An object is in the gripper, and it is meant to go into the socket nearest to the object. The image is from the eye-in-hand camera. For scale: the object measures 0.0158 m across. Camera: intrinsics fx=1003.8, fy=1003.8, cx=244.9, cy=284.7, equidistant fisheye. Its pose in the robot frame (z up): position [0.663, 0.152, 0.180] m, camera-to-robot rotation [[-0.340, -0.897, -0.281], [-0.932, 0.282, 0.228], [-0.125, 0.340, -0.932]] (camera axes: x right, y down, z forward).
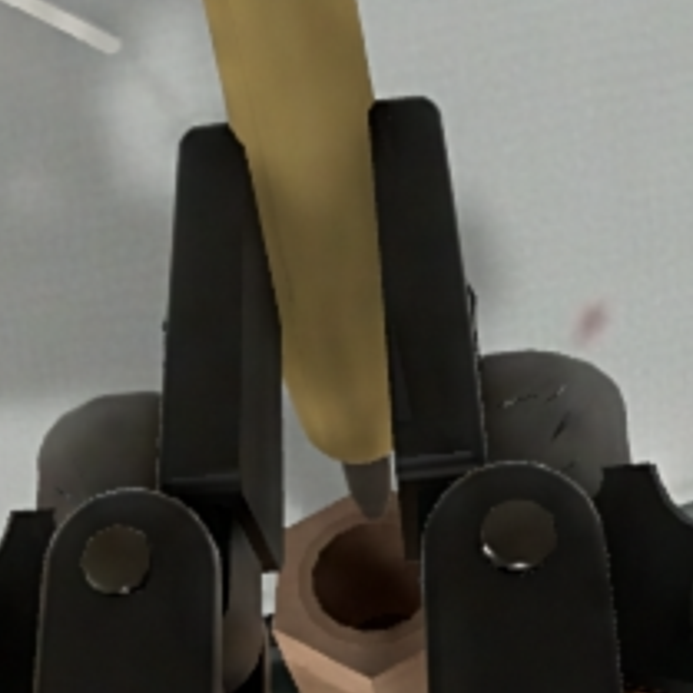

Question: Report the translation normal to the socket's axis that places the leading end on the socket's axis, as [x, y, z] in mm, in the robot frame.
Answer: [-3.6, 1.5, 7.4]

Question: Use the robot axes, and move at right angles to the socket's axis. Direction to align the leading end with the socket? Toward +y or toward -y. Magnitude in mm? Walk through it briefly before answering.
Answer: Move to the right ≈ -1.9 mm, along [-0.13, -0.98, -0.12]
Move away from the viewer ≈ -8.1 mm, along [0.47, 0.05, -0.88]
y: -1.9 × -0.98 + -8.1 × 0.05 = 1.5 mm
=> 1.5 mm +y

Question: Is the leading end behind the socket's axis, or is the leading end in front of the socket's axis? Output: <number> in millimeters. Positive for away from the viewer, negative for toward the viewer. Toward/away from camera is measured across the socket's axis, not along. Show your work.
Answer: Leading end at (374, 509), socket at (372, 575)
Gap along the axis ≈ 3.6 mm
Pushed straight in, it lands at (376, 522)
Its miss has a component of 51.4 px away from the viewer
Scale that way ≈ 6.34 px/mm
Offset = 51.4 / 6.34 = 8.1 mm
=> 8.1

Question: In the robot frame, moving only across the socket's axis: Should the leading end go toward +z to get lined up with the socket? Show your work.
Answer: Move to the right ≈ -1.9 mm, along [-0.13, -0.98, -0.12]
Move away from the viewer ≈ -8.1 mm, along [0.47, 0.05, -0.88]
z: -1.9 × -0.12 + -8.1 × -0.88 = 7.4 mm
=> yes

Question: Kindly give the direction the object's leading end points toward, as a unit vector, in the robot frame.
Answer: [-0.91, 0.18, -0.39]

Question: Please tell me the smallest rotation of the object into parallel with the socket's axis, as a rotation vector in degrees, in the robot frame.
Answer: [-1, -5, 0]

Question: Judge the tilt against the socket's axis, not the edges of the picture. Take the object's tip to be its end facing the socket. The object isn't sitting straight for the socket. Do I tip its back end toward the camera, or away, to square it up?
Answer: Toward

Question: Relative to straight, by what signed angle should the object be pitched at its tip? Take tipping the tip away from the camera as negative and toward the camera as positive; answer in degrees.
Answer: -5°
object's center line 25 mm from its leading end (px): (353, 389)
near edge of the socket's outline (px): (383, 630)
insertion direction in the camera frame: [0.20, 0.68, 0.71]
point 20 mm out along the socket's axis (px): (357, 501)
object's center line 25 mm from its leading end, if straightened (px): (354, 402)
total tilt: 5°
